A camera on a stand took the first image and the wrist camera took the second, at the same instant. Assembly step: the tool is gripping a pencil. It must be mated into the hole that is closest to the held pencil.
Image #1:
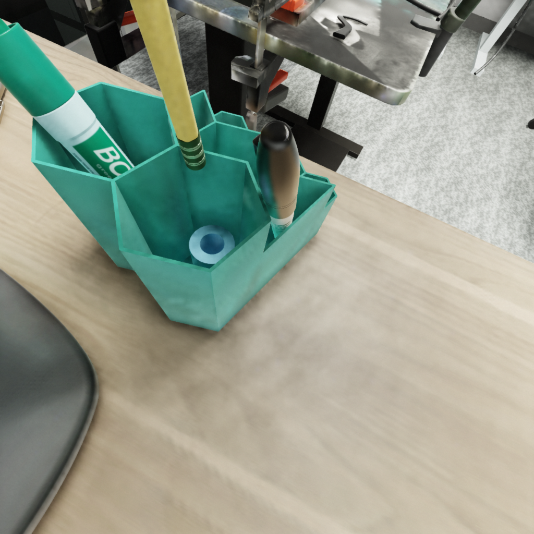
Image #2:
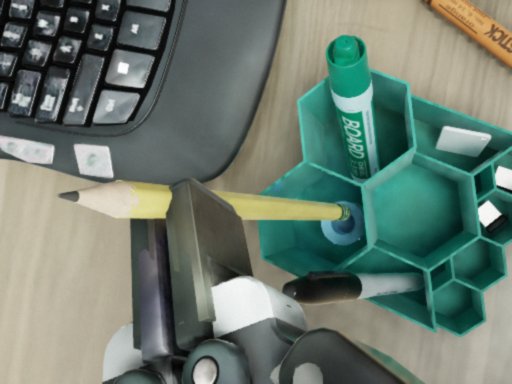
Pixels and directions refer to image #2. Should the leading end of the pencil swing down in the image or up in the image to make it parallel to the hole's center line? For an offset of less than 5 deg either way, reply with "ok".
ok
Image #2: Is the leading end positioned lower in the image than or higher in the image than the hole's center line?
higher
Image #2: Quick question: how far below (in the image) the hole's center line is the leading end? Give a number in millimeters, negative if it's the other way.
-6
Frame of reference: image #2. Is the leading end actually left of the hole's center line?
no
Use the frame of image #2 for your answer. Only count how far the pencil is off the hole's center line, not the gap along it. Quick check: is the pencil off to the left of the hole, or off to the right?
It's off to the right.
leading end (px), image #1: [196, 162]
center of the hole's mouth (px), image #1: [212, 243]
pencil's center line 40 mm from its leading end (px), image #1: [164, 52]
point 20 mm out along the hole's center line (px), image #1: [210, 222]
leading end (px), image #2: [343, 212]
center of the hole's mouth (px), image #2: [342, 223]
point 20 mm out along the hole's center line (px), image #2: [339, 224]
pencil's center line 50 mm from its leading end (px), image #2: [307, 210]
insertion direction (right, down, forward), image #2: [0.26, 0.03, 0.97]
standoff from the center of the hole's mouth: 49 mm
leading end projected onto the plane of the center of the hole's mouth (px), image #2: [352, 212]
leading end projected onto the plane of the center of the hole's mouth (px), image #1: [205, 232]
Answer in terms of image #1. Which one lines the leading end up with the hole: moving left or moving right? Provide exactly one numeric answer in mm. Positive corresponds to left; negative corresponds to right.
-3
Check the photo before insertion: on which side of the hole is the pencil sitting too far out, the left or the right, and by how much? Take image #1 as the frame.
The left, 3 mm
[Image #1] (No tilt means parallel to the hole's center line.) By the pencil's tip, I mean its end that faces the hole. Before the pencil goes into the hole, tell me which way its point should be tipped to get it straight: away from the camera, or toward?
Toward
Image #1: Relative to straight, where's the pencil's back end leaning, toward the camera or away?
It's leaning toward the camera.
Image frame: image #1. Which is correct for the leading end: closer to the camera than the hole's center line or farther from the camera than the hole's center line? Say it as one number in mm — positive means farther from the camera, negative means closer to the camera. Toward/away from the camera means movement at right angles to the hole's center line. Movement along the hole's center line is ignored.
7
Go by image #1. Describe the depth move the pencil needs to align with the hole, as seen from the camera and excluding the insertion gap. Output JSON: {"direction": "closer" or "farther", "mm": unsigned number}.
{"direction": "closer", "mm": 7}
